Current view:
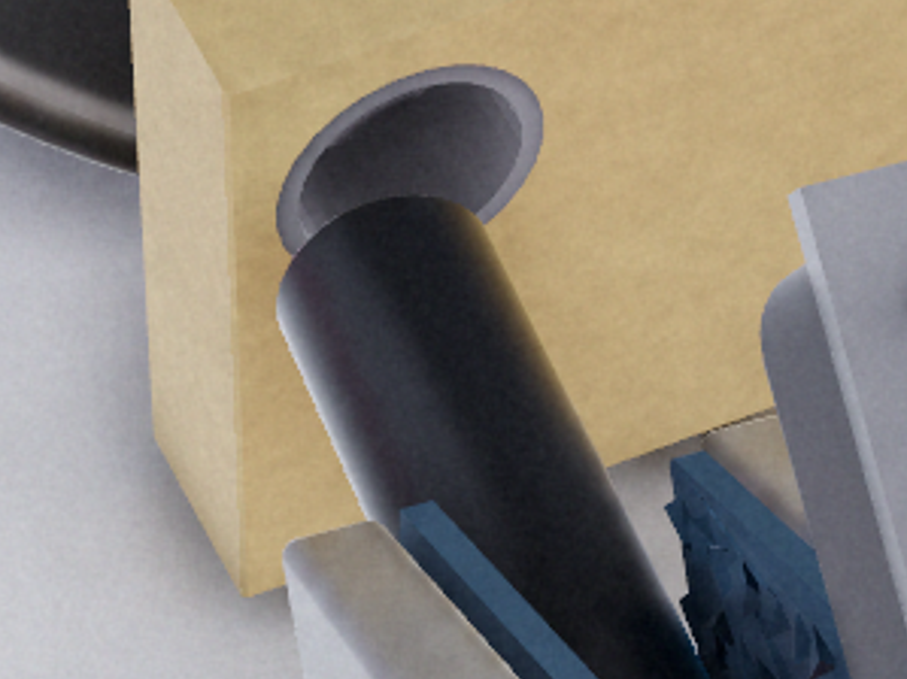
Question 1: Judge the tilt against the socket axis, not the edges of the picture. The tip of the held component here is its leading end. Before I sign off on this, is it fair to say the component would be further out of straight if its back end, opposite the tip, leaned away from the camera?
No
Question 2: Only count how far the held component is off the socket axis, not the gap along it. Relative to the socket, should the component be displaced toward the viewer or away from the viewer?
Away from the viewer
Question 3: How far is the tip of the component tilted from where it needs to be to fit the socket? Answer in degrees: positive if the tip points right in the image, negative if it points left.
+4°
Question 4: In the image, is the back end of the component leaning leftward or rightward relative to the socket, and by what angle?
Leftward, 4°
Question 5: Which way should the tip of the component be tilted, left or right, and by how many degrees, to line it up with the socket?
Left, 4 degrees
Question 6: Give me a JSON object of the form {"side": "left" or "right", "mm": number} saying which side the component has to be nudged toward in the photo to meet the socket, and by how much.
{"side": "right", "mm": 4.8}
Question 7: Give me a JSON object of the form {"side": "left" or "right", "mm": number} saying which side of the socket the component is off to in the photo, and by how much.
{"side": "left", "mm": 4.8}
